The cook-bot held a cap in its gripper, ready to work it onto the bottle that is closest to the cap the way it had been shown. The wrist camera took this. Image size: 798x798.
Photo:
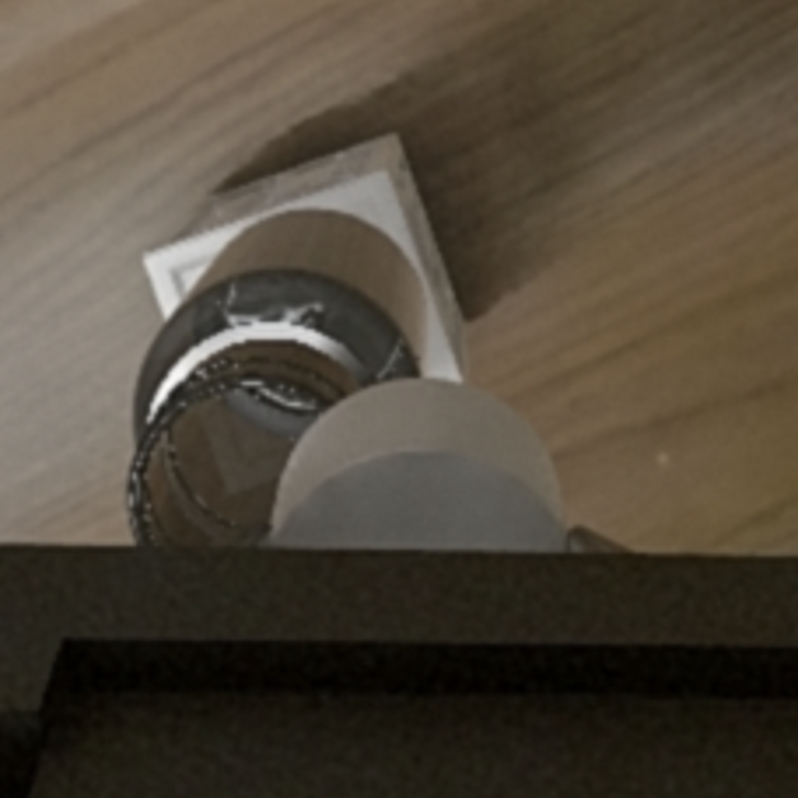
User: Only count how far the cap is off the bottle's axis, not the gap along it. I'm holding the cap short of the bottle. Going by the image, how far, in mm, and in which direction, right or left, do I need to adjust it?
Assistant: 22.3 mm, left

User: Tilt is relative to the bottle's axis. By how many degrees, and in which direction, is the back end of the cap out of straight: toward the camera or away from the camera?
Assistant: 5°, away from the camera

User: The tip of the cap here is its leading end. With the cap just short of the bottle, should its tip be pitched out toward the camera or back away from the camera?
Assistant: Back away from the camera

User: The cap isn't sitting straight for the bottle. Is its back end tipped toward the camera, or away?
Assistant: Away
